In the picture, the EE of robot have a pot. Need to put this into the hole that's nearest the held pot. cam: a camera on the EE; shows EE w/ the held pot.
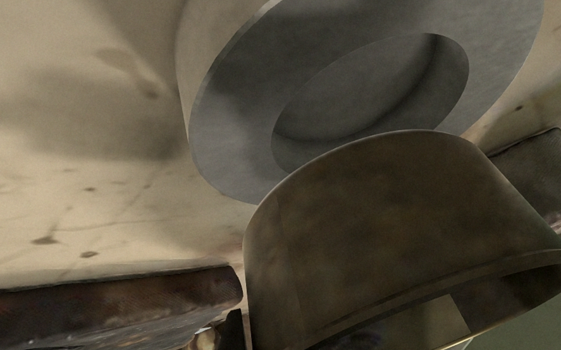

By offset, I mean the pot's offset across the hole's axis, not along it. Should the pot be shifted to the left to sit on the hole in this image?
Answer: No
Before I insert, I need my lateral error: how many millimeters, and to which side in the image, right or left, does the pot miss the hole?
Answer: 17 mm, left
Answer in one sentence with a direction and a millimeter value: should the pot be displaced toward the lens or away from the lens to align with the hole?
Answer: It should be displaced 8 mm away from the lens.
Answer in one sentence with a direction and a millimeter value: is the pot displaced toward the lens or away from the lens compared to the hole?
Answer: It is displaced 8 mm toward the lens.
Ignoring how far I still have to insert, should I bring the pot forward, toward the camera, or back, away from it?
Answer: I should bring it back.
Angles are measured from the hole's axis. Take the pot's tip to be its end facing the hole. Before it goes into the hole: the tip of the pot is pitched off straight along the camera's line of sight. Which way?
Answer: Away from the lens
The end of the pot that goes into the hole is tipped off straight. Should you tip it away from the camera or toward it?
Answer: toward
